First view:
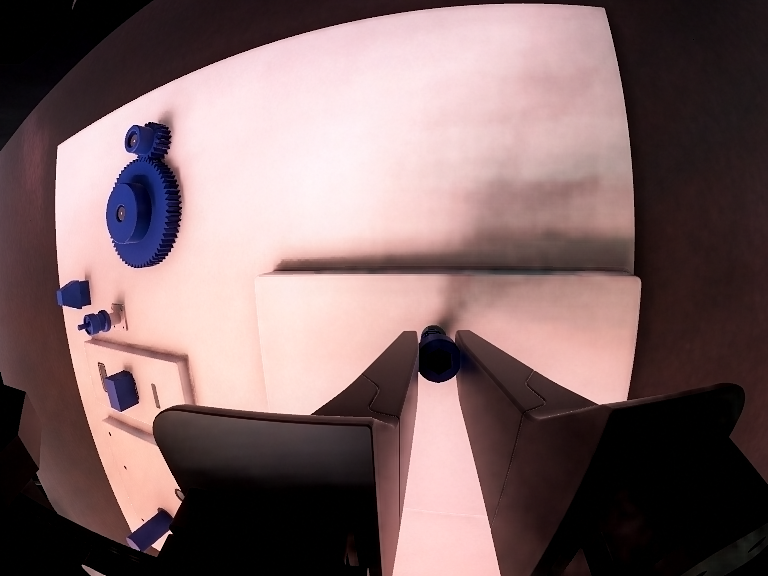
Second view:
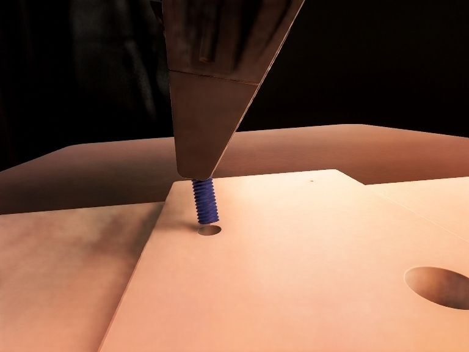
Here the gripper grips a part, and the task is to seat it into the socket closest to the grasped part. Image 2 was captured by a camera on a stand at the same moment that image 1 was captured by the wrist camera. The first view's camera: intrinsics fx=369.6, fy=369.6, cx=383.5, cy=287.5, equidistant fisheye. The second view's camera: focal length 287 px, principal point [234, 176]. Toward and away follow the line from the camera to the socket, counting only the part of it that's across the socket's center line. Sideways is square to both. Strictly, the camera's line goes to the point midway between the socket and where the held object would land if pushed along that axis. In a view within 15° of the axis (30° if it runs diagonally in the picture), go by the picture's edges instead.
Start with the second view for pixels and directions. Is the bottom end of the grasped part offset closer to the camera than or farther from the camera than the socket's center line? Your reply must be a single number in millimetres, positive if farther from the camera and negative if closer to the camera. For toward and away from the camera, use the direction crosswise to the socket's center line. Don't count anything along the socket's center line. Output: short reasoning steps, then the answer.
The second view: leading end at [208, 221], socket at [209, 229]
The first view: leading end at [431, 340], socket at [433, 337]
Let g be the gap along the axis, d the offset away from the second view's camera, and s the offset to the right in the second view
s ≈ 0.1 mm
In the second view it looks 3.1 mm out along the axis: 0.91 g + 0.42 d = 3.1
In the first view it looks -0.1 mm across the axis (right is positive): 0.87 d + 0.5 s = -0.1
Solving: g = 3.5 mm, d = -0.2 mm
=> -0.2

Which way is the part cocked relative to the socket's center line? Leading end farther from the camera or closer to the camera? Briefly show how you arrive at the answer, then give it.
If it were straight, the part would be seen about 66° from end-on
It's seen about 80° from end-on
Its back end leans 80 - 66 = 14° farther from the camera, so its leading end points closer to the camera
=> Closer

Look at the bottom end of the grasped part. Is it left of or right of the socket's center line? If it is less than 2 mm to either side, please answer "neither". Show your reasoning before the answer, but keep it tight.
Leading end at [208, 221], socket at [209, 229]
Gap along the axis ≈ 3.4 mm
Pushed straight in, it lands at [209, 230]
Its miss has a component of 0.1 px right
Scale that way ≈ 2.63 px/mm
Offset = 0.1 / 2.63 = 0.0 mm
=> neither

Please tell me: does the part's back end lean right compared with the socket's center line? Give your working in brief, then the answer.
Leading end at [208, 221]
10 mm back along its center line: [204, 195]
If it were straight, that would be at [206, 196]
The difference has a component of 2.0 px left
At about 2.69 px/mm, that's 2.0 / 2.69 = 0.7 mm
Its back end leans asin(0.7 / 10) = 4° that way, so its leading end points right
=> No

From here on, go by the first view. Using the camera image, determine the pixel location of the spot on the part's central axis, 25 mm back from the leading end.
[438, 358]

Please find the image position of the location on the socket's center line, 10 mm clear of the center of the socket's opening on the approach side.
[429, 345]

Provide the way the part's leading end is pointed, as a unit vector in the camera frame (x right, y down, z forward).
[0.06, -0.06, 1.00]

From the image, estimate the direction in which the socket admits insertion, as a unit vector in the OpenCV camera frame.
[0.28, -0.14, 0.95]

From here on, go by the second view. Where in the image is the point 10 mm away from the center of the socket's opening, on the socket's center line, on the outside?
[207, 205]

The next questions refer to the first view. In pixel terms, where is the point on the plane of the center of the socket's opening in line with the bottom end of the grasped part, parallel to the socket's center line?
[433, 337]
